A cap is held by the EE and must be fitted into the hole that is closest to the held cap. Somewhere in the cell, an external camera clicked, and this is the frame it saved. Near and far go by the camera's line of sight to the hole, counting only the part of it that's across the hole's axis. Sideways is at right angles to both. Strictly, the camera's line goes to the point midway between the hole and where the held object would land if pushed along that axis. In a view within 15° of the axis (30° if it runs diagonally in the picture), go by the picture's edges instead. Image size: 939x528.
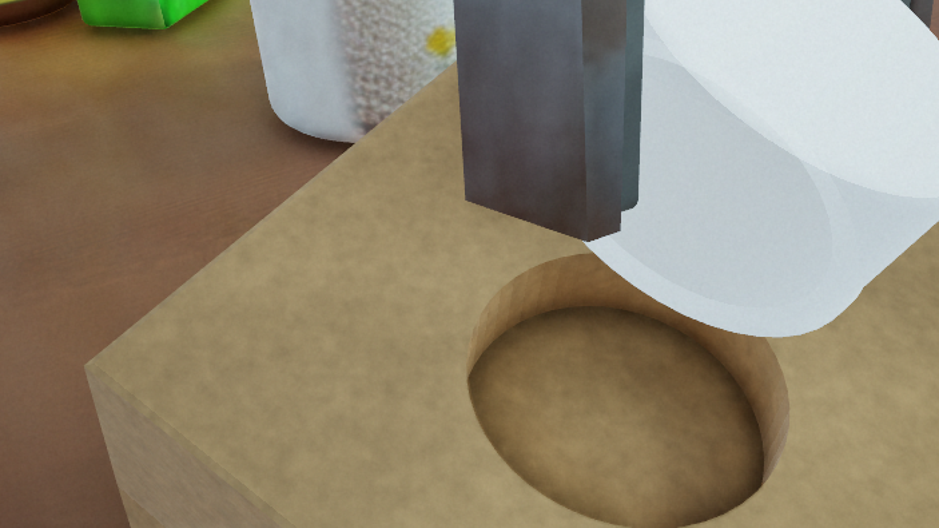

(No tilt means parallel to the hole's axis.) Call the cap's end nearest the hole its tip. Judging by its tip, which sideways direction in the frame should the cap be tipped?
Right
